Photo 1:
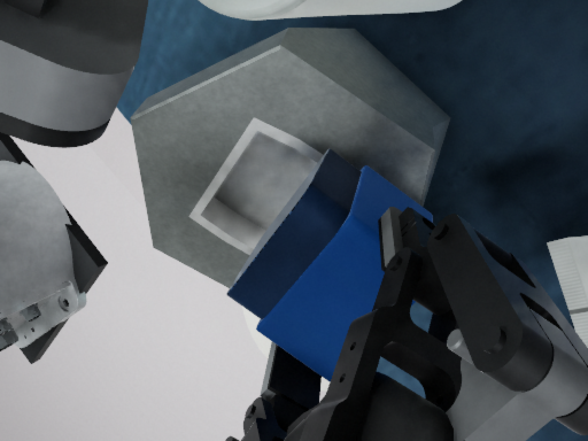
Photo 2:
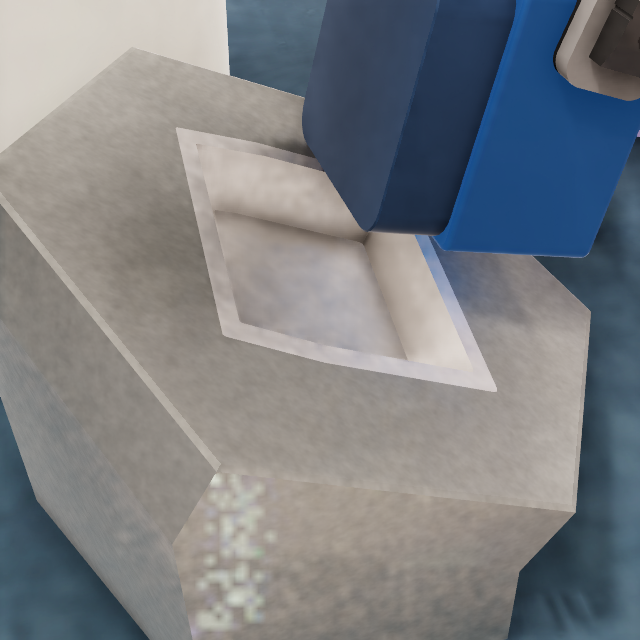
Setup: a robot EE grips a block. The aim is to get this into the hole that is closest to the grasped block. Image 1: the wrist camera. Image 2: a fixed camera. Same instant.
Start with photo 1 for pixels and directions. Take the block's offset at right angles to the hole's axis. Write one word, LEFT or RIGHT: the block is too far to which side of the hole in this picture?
RIGHT

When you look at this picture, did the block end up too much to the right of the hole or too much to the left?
right

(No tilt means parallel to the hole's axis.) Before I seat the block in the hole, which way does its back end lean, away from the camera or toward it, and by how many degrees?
Toward the camera, by 13.5 degrees.

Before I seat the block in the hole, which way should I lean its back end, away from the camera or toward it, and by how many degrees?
Away from the camera, by 13.5 degrees.

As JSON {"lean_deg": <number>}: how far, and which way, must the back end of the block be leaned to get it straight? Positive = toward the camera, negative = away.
{"lean_deg": -13.5}

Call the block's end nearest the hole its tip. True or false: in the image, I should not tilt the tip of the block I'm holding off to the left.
False

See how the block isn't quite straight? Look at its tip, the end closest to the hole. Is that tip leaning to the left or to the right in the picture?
Right

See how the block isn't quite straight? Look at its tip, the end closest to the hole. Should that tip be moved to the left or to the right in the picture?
Left
